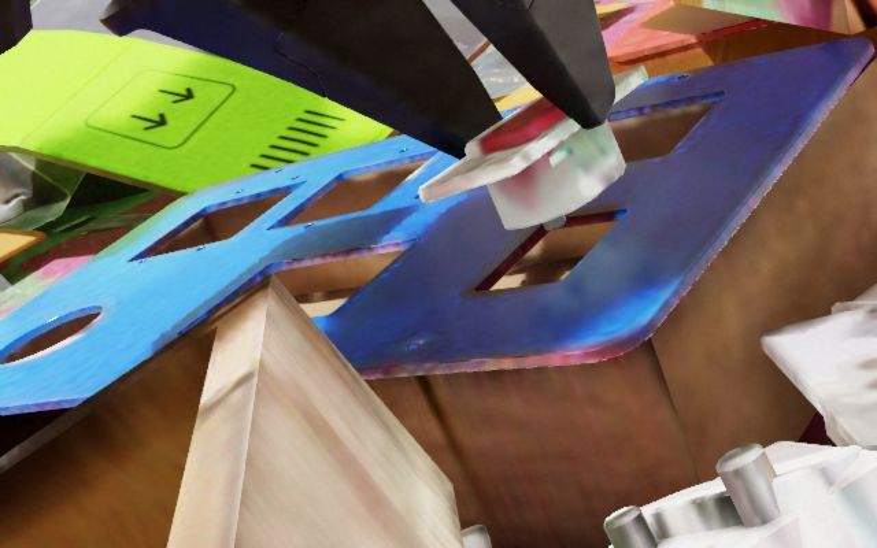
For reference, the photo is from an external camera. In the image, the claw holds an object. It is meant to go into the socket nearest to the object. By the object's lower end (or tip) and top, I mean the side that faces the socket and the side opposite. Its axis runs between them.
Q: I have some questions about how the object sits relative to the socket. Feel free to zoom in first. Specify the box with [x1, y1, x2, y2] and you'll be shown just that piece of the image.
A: [440, 0, 830, 390]
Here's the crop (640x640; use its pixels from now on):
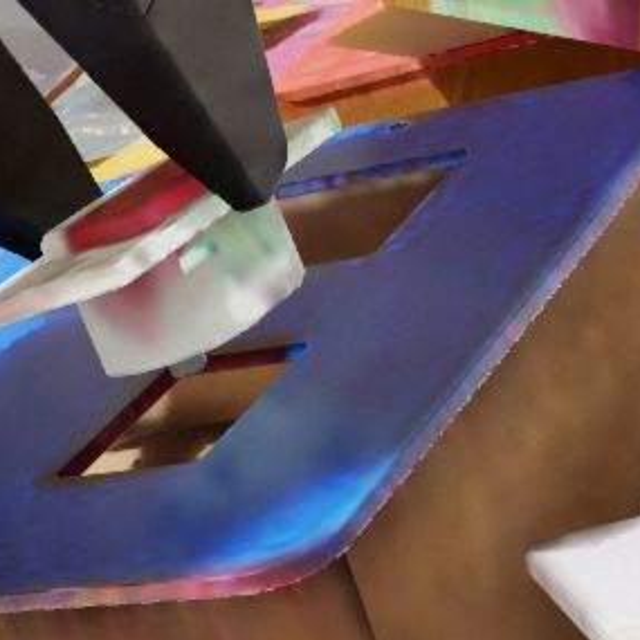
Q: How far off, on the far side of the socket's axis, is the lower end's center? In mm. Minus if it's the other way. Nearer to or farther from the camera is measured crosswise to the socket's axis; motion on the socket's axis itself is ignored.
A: 0.5
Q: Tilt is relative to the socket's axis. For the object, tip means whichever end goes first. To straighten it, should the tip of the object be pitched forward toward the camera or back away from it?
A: The tip should be pitched back away from the camera.
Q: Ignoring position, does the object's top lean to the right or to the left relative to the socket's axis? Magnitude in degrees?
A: 4 deg left
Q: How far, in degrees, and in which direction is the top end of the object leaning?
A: 4° to the left
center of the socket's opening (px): x=186, y=409
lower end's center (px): x=218, y=349
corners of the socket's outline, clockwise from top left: x=52, y=479, x=175, y=363, x=313, y=342, x=197, y=461
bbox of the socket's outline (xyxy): [52, 342, 313, 479]
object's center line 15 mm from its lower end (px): x=169, y=234
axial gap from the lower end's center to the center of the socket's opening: 5.6 mm
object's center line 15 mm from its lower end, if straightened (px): x=178, y=233
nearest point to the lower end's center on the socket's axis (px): x=171, y=367
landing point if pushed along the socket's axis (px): x=233, y=391
